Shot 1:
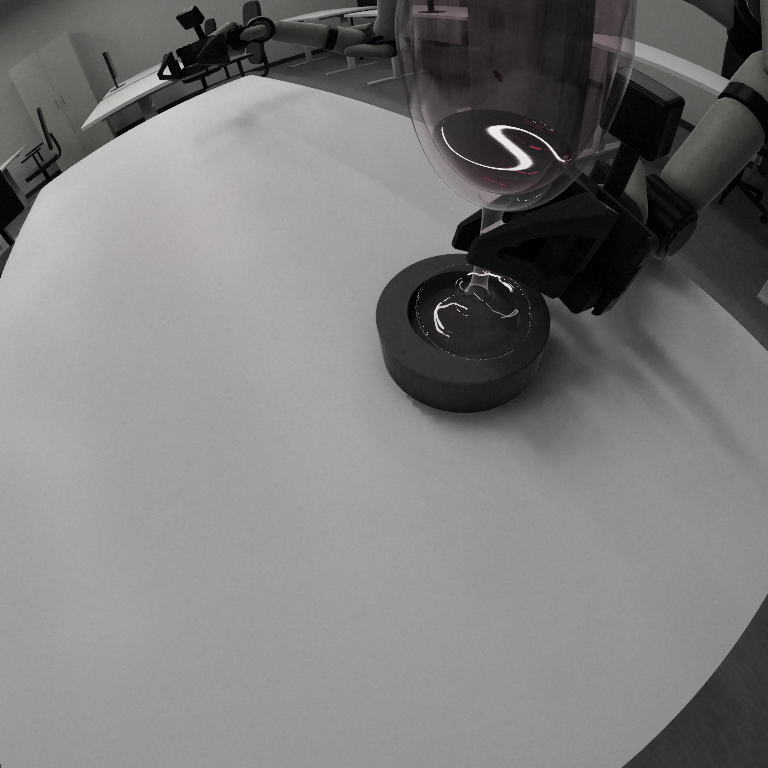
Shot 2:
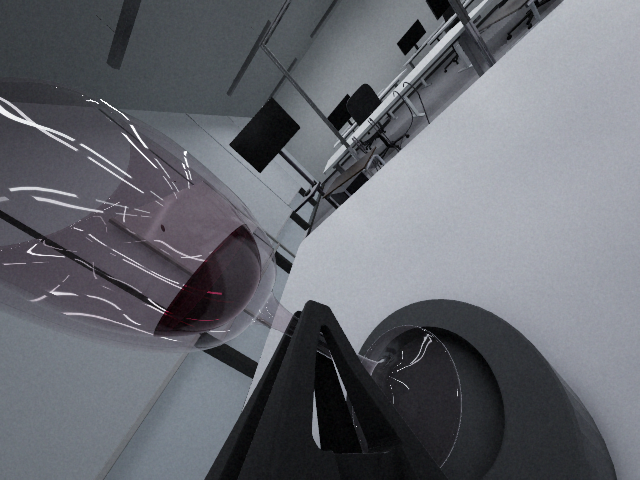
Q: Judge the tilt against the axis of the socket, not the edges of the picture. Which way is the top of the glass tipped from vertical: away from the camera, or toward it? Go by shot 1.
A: toward
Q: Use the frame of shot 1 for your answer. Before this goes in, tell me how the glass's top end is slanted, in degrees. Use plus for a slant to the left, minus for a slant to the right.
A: -3.6°
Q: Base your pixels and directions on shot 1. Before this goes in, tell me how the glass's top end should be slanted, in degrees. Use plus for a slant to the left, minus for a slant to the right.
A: +3.6°
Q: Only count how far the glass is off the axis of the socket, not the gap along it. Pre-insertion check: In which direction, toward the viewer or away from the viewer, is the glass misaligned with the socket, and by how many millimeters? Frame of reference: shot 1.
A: Toward the viewer, 7.4 mm
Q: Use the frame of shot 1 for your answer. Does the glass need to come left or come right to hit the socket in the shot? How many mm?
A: Left, 6.7 mm
